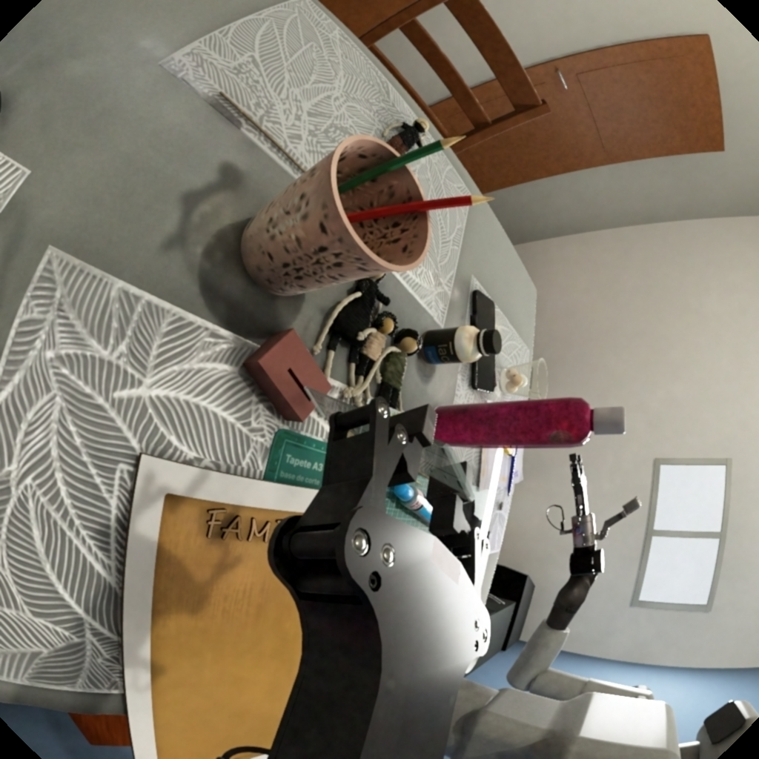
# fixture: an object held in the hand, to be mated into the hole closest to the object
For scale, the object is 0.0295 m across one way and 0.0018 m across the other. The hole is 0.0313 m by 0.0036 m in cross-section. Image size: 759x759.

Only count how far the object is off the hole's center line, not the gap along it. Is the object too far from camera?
Yes

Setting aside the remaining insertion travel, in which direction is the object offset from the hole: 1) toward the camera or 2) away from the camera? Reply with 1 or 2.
2

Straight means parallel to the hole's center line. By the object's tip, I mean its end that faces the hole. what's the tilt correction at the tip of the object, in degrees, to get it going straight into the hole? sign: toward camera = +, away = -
+19.1°

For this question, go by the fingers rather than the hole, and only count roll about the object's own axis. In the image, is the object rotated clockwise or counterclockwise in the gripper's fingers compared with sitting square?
clockwise

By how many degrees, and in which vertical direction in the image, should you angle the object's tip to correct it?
8.1° down

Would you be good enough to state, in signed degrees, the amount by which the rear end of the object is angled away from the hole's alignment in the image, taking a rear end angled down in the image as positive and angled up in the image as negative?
+8.1°

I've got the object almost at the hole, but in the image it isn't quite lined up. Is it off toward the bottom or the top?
bottom

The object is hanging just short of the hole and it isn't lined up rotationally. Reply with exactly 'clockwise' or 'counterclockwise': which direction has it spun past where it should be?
clockwise

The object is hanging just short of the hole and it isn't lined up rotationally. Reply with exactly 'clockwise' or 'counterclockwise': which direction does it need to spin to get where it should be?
counterclockwise

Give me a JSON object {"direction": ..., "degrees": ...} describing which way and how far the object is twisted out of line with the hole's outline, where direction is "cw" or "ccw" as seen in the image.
{"direction": "cw", "degrees": 6.0}
